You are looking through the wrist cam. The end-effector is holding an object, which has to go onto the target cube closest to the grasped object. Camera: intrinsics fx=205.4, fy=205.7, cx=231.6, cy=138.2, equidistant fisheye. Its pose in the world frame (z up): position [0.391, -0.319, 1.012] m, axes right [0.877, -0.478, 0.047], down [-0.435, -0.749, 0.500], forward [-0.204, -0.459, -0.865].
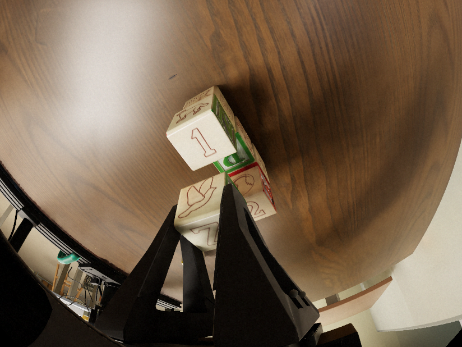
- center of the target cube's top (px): (229, 155)
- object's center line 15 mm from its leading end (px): (214, 213)
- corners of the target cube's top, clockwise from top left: (201, 149), (238, 131), (256, 161), (222, 176)
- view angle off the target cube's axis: 35°
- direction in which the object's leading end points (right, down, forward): [-0.04, -0.50, 0.87]
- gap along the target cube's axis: 37 mm
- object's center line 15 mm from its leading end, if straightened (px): (214, 213)
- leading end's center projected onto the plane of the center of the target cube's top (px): (215, 159)

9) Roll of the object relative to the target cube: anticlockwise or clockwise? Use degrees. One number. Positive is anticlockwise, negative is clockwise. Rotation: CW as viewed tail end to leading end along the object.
-2

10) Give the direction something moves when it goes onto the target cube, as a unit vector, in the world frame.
[0.00, 0.00, -1.00]

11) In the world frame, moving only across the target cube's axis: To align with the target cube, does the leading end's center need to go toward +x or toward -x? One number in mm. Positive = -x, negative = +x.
-11

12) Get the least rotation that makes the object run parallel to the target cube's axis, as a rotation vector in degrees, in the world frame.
[0, 0, 0]

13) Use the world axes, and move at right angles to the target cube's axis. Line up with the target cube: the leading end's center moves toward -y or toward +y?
-y

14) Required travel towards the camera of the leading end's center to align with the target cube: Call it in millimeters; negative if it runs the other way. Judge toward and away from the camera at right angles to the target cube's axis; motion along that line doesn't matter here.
+4
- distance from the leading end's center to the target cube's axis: 11 mm
